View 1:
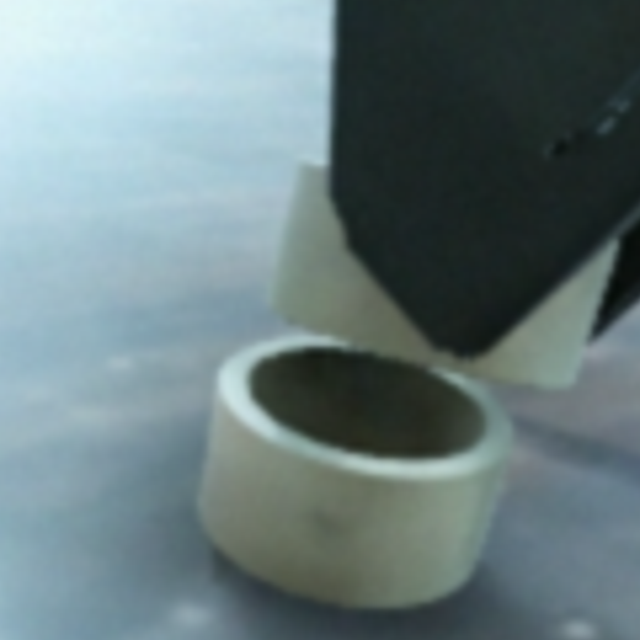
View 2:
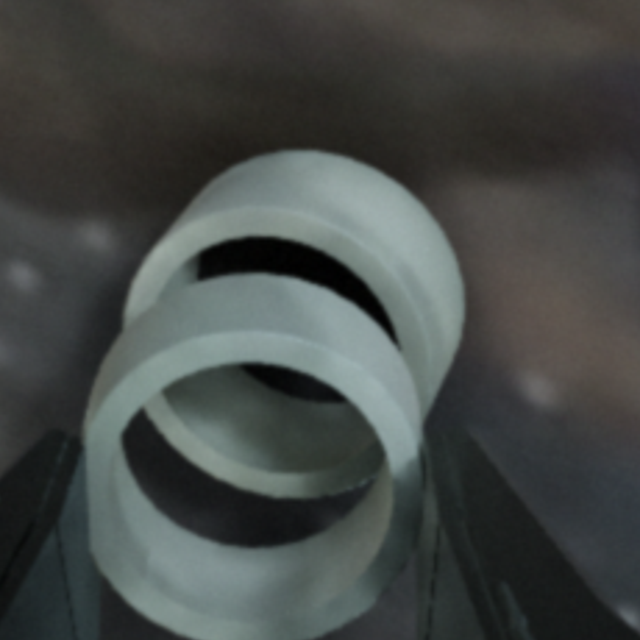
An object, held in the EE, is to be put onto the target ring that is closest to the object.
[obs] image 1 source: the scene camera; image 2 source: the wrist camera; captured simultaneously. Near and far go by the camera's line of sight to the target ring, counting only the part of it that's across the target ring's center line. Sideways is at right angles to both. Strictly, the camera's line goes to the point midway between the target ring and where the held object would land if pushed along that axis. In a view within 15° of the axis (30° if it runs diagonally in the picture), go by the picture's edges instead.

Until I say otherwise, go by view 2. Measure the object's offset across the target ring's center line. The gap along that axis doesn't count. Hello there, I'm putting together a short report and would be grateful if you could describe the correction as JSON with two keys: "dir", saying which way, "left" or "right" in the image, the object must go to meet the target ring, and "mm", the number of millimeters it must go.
{"dir": "left", "mm": 1}
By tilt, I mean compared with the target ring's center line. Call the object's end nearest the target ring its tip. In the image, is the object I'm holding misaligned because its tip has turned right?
No
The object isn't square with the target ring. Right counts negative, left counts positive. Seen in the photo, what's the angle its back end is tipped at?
-11°
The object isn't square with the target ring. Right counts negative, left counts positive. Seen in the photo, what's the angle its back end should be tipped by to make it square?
11°
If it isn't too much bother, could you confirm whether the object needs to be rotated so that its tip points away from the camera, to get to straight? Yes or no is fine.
No
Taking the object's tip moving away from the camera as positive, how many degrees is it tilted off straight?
10°
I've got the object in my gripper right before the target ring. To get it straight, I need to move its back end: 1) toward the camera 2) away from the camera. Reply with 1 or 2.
2
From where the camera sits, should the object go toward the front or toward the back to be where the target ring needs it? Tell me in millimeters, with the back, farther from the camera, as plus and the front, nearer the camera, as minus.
-2 mm
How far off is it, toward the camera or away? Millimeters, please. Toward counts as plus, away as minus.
-2 mm
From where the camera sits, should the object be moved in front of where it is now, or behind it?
in front
